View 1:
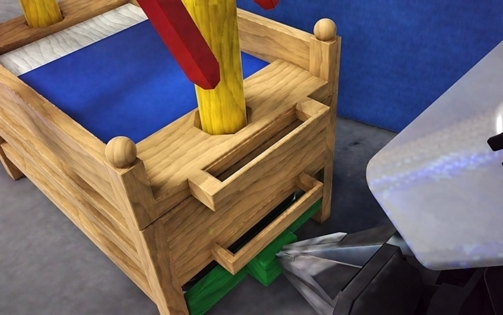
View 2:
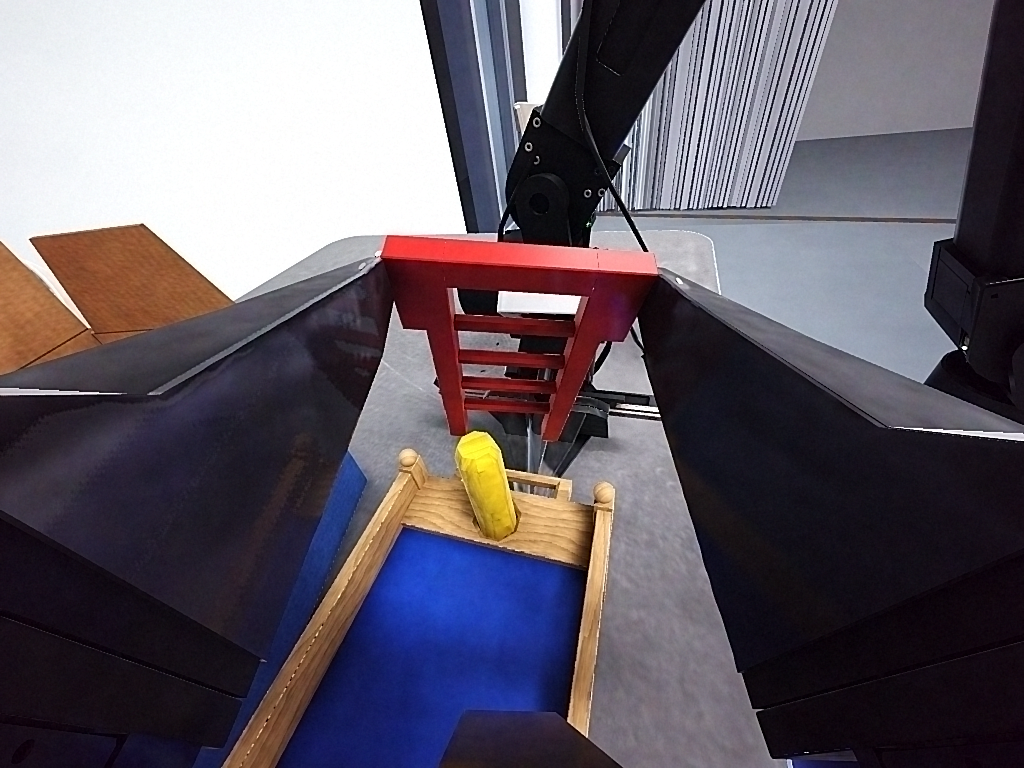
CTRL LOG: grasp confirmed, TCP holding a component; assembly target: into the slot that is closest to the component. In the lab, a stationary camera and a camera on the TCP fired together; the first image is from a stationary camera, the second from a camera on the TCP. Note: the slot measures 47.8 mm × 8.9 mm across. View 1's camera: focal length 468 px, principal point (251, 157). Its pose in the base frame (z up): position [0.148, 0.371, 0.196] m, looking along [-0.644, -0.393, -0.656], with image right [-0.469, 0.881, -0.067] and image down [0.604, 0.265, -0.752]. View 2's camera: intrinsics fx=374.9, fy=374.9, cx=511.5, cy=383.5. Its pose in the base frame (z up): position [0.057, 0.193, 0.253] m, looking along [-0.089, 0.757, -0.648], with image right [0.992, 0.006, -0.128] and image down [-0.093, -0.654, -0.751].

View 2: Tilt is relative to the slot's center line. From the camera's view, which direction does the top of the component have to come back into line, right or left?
Left

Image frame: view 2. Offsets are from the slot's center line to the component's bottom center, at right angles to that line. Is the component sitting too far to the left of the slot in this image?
No

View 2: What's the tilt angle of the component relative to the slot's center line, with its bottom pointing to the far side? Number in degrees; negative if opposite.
+21

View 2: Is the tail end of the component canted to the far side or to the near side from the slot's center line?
Near side

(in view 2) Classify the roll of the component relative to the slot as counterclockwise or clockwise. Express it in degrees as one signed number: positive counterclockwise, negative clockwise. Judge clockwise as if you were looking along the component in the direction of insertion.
+14

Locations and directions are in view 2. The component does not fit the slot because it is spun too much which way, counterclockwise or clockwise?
counterclockwise

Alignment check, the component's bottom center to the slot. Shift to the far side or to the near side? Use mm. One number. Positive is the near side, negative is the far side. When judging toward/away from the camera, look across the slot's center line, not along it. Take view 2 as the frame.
-3.0

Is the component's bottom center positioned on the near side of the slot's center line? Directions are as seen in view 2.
Yes

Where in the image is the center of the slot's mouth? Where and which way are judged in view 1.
(262, 138)

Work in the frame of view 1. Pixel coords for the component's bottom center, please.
(244, 43)

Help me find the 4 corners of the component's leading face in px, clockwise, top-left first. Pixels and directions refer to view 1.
(269, 3), (281, 1), (214, 90), (202, 91)

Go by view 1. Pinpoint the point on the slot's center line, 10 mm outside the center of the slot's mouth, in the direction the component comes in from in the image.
(261, 116)

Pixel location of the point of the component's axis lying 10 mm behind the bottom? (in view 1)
(229, 15)

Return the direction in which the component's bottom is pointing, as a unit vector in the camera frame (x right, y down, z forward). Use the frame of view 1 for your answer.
[0.44, 0.68, 0.59]

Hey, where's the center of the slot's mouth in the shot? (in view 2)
(509, 481)

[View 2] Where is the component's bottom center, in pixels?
(504, 434)

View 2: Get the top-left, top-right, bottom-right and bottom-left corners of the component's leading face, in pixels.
(455, 427), (553, 432), (553, 442), (454, 437)

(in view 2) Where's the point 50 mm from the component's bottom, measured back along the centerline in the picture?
(509, 377)

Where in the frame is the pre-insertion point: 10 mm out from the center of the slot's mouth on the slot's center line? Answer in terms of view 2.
(507, 469)

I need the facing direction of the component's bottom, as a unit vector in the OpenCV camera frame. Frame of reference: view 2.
[-0.05, 0.50, 0.87]

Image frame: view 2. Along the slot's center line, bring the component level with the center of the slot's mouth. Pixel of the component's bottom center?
(514, 484)

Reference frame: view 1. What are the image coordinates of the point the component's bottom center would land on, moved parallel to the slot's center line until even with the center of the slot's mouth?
(252, 141)

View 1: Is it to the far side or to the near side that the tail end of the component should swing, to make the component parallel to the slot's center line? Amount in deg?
Near side, 1°
